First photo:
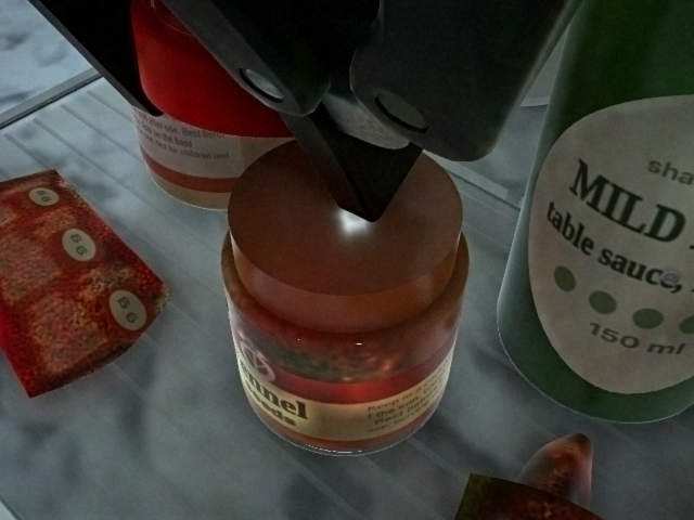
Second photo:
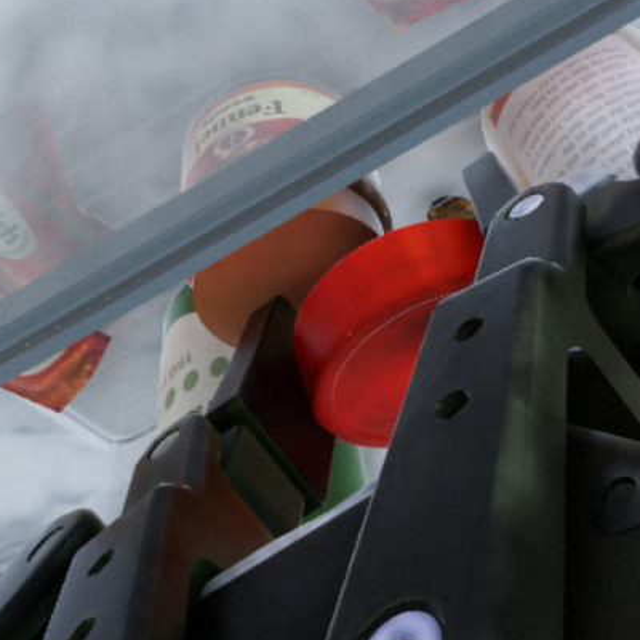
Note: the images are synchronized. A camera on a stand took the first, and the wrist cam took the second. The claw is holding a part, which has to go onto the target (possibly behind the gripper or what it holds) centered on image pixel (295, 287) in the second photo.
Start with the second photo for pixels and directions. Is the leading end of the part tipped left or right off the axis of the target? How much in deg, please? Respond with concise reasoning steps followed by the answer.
Leading end at (413, 310)
10 mm back along its center line: (434, 356)
If it were straight, that would be at (428, 355)
The difference has a component of 6.4 px right
At about 5.92 px/mm, that's 6.4 / 5.92 = 1.1 mm
Its rear end leans asin(1.1 / 10) = 6° that way, so its leading end points left
=> Left, 6°
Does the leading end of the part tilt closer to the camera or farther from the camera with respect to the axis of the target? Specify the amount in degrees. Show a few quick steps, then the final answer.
Leading end at (413, 310)
10 mm back along its center line: (434, 356)
If it were straight, that would be at (428, 355)
The difference has a component of 3.1 px farther from the camera
At about 3.83 px/mm, that's 3.1 / 3.83 = 0.8 mm
Its rear end leans asin(0.8 / 10) = 5° that way, so its leading end points closer to the camera
=> Closer, 5°
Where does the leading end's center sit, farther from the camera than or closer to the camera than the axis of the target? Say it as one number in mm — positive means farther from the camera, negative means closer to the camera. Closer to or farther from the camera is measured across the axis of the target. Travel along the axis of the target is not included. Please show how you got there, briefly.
The second photo: leading end at (413, 310), target at (295, 287)
The first photo: leading end at (276, 71), target at (345, 204)
Let g be the gap along the axis, d the offset away from the second photo's camera, and s the offset to the right in the second photo
s ≈ 20.4 mm
In the second photo it looks 7.7 mm out along the axis: 0.71 g + 0.7 d - 0.07 s = 7.7
In the first photo it looks -11.8 mm across the axis (right is positive): 0.88 d - 0.48 s = -11.8
Solving: g = 15.1 mm, d = -2.3 mm
=> -2.3
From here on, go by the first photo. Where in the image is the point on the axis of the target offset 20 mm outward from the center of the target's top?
(345, 107)
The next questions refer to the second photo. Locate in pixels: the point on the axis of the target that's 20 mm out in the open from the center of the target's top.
(308, 370)
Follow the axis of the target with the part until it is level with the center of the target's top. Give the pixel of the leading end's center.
(394, 253)
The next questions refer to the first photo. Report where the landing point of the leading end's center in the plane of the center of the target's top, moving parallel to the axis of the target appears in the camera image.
(281, 141)
